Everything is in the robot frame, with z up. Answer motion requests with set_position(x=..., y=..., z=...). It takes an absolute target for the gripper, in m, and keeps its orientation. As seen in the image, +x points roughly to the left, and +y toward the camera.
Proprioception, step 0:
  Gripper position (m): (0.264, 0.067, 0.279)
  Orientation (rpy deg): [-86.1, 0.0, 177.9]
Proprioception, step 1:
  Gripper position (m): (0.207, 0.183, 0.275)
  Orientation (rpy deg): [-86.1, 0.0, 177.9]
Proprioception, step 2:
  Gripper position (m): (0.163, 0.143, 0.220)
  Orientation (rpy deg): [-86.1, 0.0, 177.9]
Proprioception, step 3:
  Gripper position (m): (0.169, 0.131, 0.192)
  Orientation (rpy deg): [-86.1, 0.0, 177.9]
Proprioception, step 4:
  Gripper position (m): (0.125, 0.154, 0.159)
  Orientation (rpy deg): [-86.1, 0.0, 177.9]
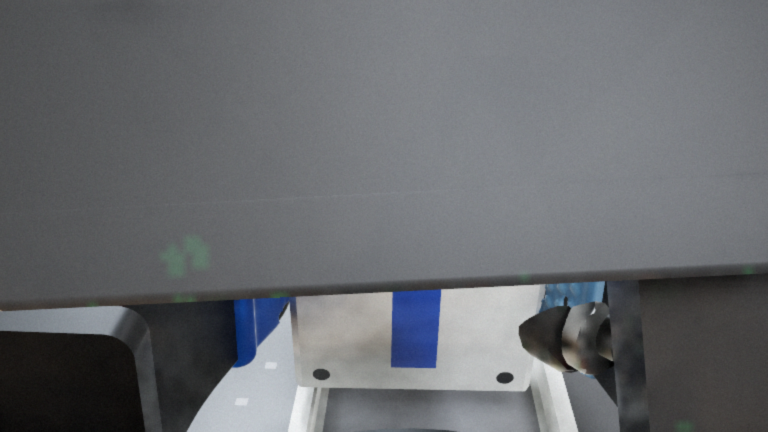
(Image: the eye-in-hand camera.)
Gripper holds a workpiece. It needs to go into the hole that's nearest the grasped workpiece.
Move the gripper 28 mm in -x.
set_position(x=0.097, y=0.154, z=0.159)

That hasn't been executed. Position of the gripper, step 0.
(0.264, 0.067, 0.279)

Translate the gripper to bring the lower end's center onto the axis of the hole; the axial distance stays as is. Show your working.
Now at (0.125, 0.154, 0.159)
Move by (-0.005, 0.011, 0.000)
x: 0.125 - 0.005 = 0.120
y: 0.154 + 0.011 = 0.165
z: 0.159 + 0.000 = 0.159
Answer: set_position(x=0.120, y=0.165, z=0.159)
